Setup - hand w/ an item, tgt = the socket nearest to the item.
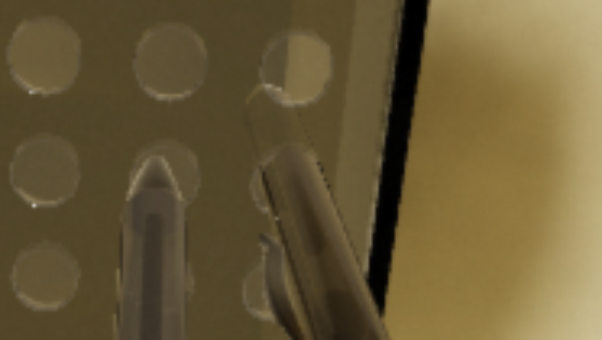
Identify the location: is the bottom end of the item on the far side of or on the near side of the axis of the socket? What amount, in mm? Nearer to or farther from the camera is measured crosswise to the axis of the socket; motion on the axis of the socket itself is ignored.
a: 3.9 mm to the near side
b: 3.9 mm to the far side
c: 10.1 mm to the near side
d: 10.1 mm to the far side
a
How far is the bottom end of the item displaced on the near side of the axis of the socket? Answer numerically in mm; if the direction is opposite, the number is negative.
3.9
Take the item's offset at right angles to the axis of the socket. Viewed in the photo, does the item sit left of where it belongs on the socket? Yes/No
Yes
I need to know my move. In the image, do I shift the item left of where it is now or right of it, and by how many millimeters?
Right of it, 1.7 mm
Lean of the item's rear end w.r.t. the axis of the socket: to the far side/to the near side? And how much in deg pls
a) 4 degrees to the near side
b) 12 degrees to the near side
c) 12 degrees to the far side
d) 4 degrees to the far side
c
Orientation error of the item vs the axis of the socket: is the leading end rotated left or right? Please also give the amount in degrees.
1 degree left
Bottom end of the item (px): (155, 162)
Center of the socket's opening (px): (165, 180)
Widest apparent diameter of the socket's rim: 64 px
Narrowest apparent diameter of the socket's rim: 62 px
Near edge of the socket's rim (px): (167, 148)
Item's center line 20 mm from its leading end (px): (153, 231)
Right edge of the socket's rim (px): (197, 182)
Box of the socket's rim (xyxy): [132, 148, 197, 210]
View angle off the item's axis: 31 degrees
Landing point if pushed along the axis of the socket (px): (156, 156)
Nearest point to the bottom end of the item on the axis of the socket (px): (164, 185)
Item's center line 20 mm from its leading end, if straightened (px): (152, 207)
